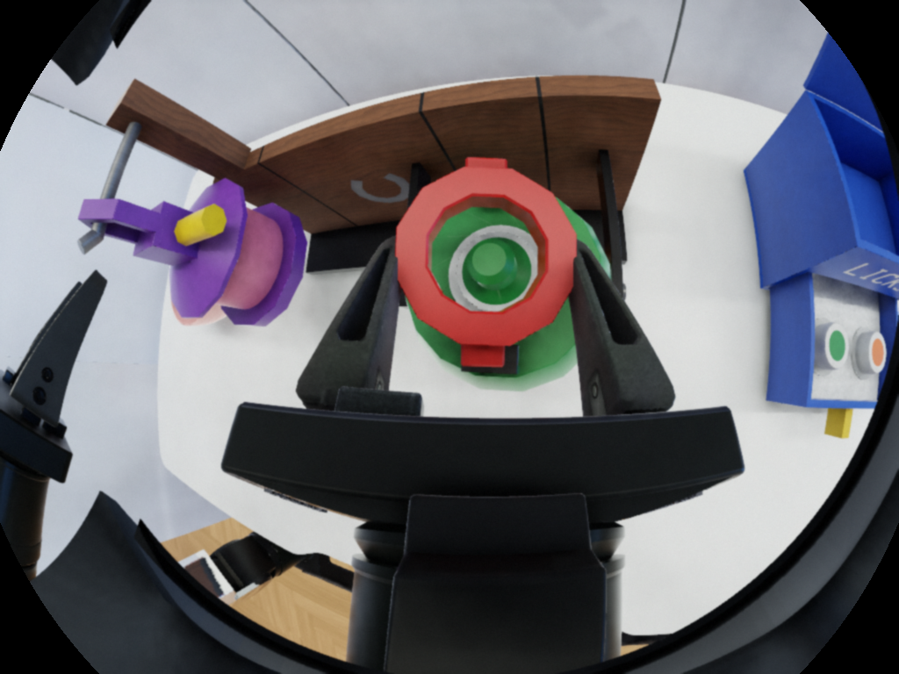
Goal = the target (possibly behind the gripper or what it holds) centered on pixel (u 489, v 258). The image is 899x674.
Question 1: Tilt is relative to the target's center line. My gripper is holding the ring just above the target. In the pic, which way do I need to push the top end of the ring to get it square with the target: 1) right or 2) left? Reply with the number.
2

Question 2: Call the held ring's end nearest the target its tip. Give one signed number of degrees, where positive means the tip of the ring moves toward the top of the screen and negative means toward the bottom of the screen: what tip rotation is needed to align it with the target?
-9

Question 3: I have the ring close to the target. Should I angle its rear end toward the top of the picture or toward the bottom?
Top

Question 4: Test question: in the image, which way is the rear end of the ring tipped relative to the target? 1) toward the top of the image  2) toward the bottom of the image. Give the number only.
2

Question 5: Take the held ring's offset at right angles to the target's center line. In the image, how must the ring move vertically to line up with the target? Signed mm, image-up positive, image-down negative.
+3.1 mm
